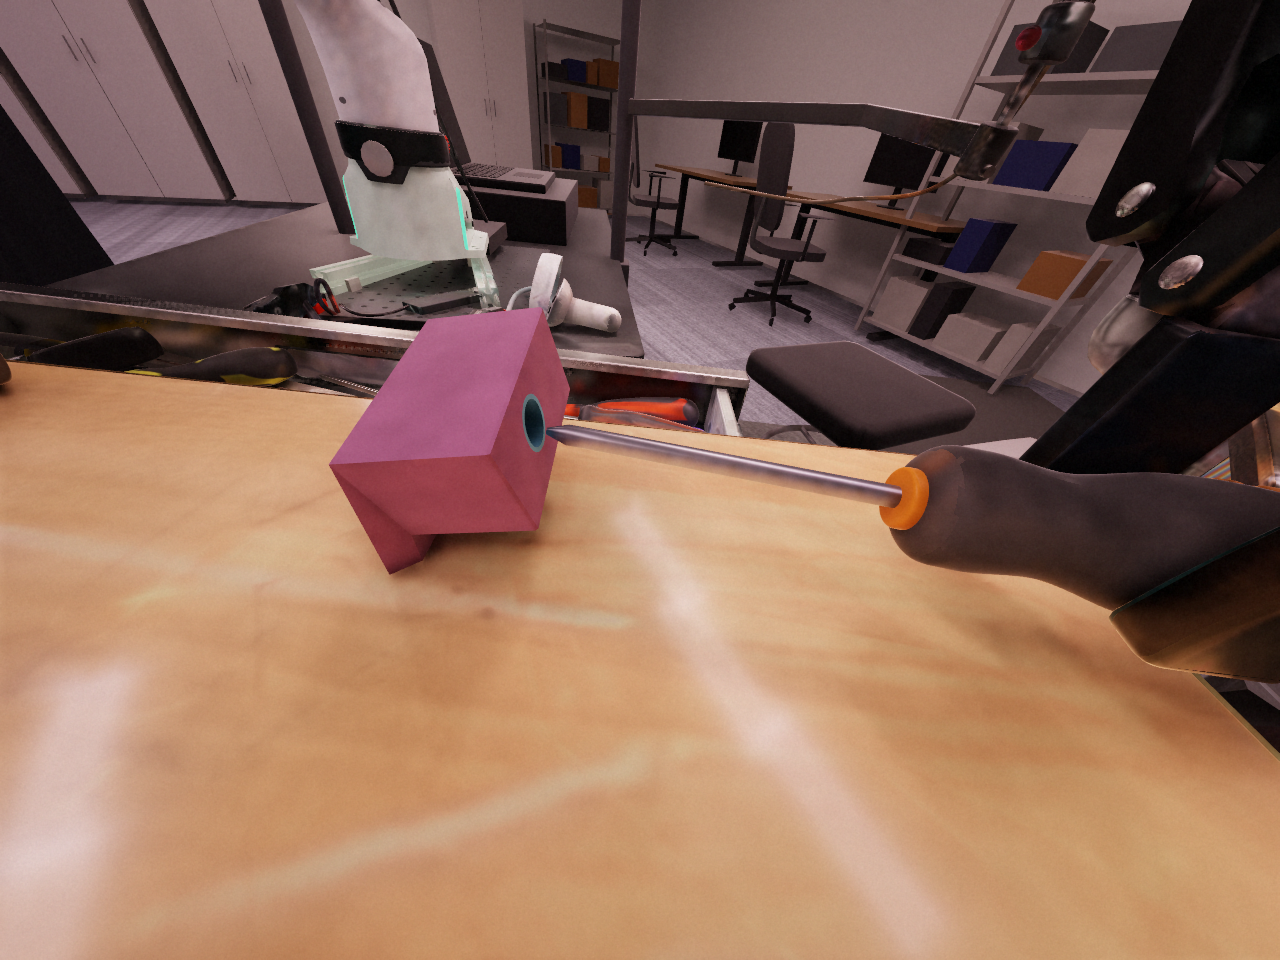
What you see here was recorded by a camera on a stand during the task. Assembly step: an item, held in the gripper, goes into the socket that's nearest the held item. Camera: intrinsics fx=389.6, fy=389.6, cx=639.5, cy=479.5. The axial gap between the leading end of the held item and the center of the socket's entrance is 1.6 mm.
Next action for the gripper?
Swing the item's rear end 15° toward the top of the picture, pivoting on its leading end. Move the item 2.5 mm to the near side. Then push it straight in.
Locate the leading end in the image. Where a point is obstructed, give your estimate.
(547, 431)
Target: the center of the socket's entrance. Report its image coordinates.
(534, 423)
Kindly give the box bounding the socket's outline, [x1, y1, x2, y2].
[524, 398, 543, 447]
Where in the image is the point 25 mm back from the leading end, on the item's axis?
(665, 454)
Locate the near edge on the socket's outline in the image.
(524, 423)
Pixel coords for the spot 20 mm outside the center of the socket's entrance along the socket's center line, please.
(633, 416)
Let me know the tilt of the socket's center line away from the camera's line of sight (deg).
68
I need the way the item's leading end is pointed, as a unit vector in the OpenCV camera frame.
[-0.98, -0.20, 0.09]
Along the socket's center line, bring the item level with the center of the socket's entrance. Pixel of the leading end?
(540, 431)
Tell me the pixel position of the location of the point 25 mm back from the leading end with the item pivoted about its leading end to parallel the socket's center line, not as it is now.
(668, 422)
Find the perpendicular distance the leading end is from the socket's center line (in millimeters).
3.0
